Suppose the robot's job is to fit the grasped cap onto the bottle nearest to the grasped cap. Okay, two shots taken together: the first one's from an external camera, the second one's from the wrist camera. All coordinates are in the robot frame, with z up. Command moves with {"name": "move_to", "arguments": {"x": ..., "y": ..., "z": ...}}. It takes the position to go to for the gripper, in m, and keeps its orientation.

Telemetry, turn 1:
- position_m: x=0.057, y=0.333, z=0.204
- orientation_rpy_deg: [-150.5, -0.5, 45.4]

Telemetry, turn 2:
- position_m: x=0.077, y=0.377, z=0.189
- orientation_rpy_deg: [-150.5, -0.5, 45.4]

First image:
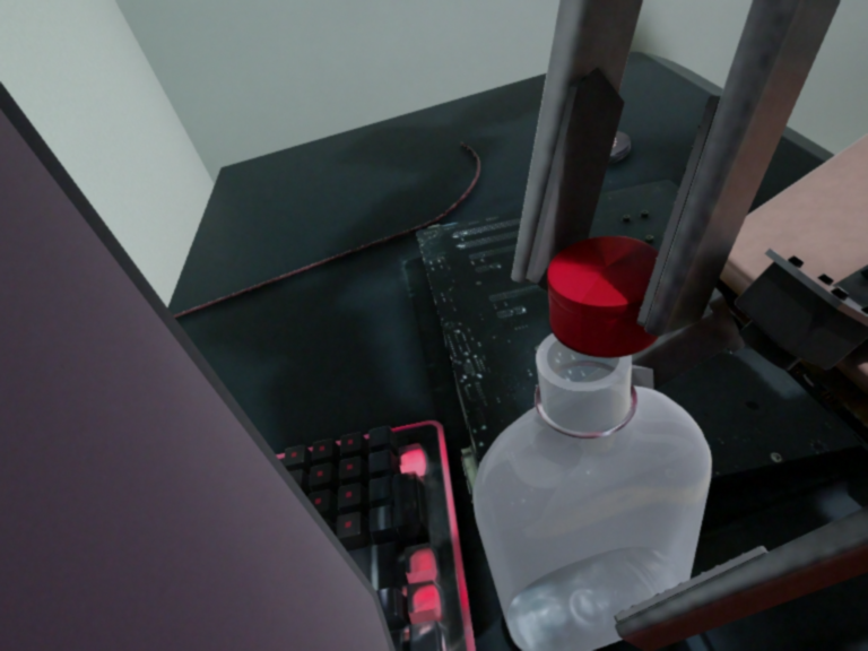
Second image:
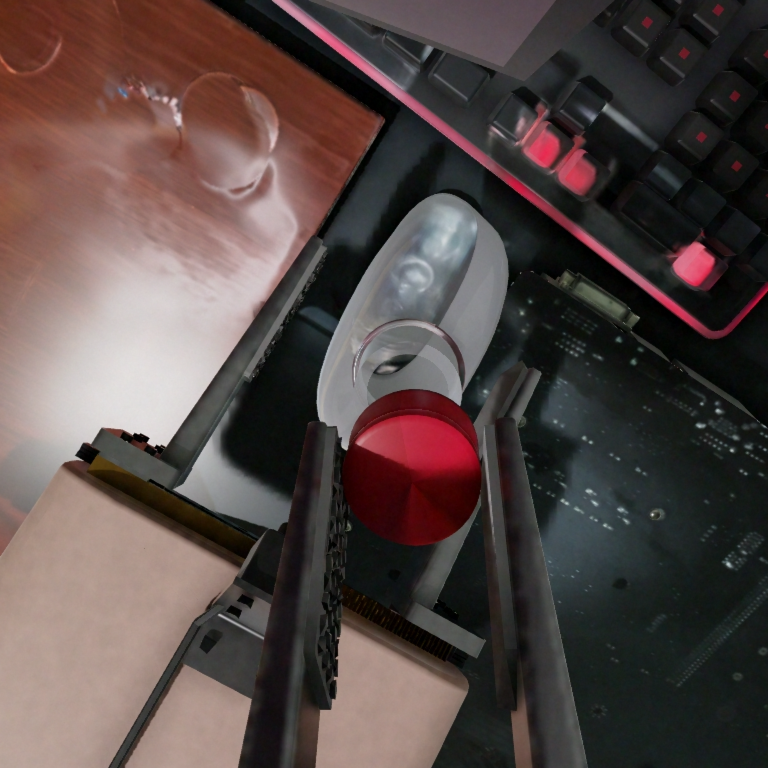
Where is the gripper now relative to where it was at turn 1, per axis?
x=0.020, y=0.044, z=-0.015
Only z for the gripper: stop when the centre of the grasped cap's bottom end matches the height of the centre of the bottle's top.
{"name": "move_to", "arguments": {"x": 0.077, "y": 0.377, "z": 0.186}}
